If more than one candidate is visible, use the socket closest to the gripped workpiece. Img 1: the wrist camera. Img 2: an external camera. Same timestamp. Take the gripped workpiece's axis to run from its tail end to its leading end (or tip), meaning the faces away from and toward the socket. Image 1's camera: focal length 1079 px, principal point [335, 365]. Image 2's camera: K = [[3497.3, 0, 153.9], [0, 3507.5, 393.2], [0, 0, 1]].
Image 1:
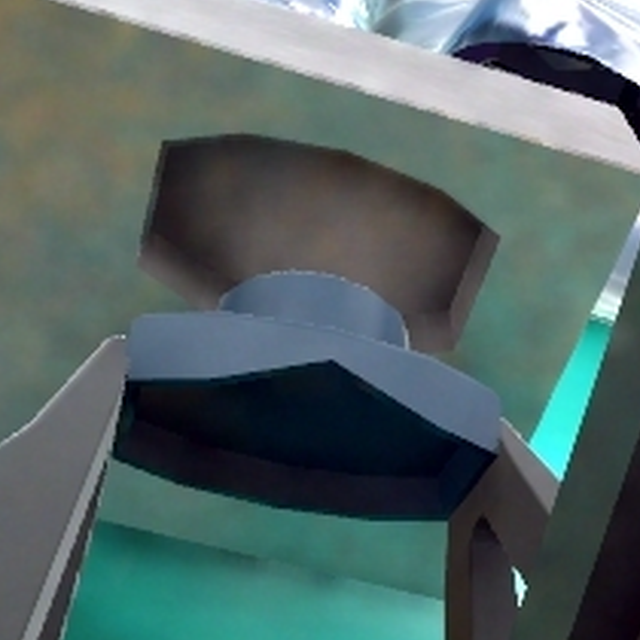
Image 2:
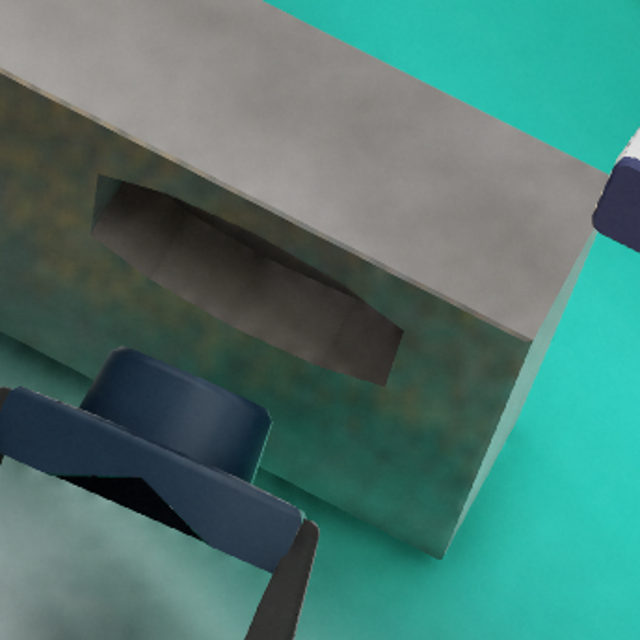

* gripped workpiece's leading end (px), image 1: [312, 320]
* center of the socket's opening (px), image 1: [315, 251]
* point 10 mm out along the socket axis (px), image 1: [313, 280]
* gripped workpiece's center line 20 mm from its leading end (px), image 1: [301, 434]
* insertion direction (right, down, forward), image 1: [0.03, -0.53, 0.85]
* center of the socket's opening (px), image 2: [243, 281]
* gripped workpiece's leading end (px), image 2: [195, 378]
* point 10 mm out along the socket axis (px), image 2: [214, 330]
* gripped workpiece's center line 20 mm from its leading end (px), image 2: [145, 492]
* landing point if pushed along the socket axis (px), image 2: [247, 290]
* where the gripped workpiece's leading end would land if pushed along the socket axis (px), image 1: [317, 265]
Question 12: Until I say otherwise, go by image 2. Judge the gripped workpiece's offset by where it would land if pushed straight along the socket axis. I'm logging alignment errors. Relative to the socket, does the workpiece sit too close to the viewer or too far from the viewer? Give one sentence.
It sits too far from the viewer.
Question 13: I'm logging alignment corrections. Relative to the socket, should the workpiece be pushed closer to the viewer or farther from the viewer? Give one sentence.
It should be pushed closer to the viewer.
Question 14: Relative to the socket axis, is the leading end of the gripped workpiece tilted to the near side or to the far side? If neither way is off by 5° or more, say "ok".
near side
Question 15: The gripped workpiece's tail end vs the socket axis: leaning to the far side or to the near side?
far side
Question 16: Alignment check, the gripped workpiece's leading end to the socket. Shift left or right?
left
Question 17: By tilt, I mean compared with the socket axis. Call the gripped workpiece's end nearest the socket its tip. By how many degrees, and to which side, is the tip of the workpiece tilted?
7° to the left
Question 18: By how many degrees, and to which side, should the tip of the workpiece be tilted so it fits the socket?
7° to the right
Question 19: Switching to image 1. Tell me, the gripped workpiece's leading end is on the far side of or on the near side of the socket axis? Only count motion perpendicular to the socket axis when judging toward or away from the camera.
far side
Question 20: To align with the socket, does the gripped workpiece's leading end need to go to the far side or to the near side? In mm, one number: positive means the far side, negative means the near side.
-2.5
